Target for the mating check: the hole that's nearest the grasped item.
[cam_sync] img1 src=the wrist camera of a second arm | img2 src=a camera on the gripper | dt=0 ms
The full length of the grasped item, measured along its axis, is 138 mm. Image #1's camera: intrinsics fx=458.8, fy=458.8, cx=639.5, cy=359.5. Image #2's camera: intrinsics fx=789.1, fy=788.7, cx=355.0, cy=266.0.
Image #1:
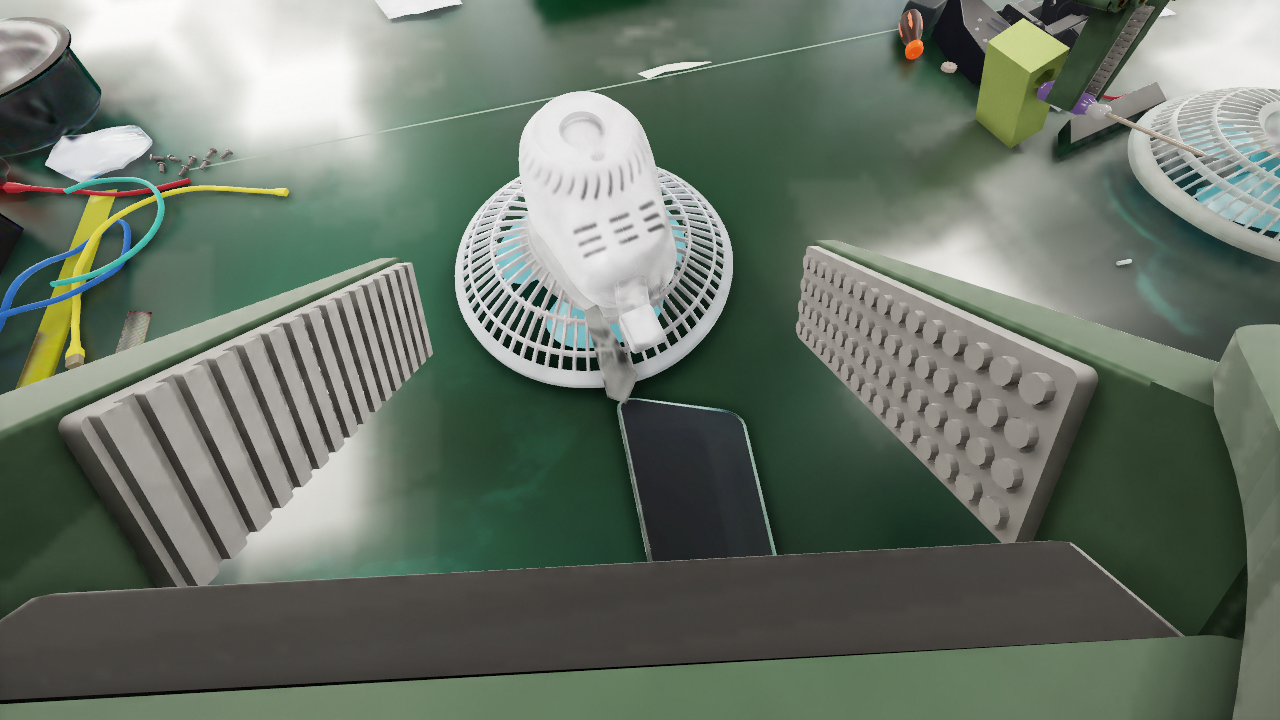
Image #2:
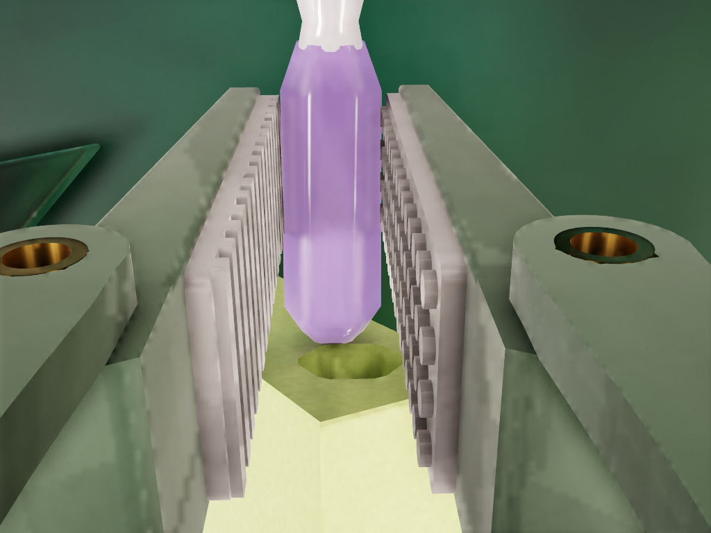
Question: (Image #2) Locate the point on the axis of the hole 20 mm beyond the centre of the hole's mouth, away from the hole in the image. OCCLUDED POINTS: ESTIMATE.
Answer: (350, 240)
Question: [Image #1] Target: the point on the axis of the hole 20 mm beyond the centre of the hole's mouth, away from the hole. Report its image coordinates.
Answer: (1061, 90)
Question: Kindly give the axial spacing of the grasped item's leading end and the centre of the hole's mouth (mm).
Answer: 2.9
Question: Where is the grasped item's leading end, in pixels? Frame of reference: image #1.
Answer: (1042, 88)
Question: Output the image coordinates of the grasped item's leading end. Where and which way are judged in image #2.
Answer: (332, 329)
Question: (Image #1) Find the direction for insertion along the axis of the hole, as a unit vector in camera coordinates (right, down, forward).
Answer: [-0.31, -0.82, 0.48]
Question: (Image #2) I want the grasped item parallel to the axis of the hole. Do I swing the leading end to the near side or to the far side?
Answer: near side
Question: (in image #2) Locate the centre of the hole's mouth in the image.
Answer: (351, 360)
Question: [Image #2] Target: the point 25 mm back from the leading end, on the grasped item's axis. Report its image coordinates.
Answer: (331, 190)
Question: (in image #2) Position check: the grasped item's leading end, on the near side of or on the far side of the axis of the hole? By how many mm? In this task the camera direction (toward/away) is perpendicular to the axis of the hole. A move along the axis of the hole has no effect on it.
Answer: 7.5 mm to the far side
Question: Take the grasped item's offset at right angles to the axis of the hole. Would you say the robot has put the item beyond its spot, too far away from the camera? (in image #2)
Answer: Yes
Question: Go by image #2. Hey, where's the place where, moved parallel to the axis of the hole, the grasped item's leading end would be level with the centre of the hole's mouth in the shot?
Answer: (333, 345)
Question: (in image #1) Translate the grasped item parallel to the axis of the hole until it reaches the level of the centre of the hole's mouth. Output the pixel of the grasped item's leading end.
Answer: (1040, 86)
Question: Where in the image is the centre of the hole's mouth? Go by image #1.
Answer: (1044, 78)
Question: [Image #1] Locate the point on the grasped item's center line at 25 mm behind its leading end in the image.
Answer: (1067, 98)
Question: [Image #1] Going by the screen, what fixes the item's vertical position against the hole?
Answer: Bring it higher
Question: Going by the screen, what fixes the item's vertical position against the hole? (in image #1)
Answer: Bring it higher
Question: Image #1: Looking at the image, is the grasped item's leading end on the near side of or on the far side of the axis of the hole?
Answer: far side
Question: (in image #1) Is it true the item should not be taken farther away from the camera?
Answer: Yes
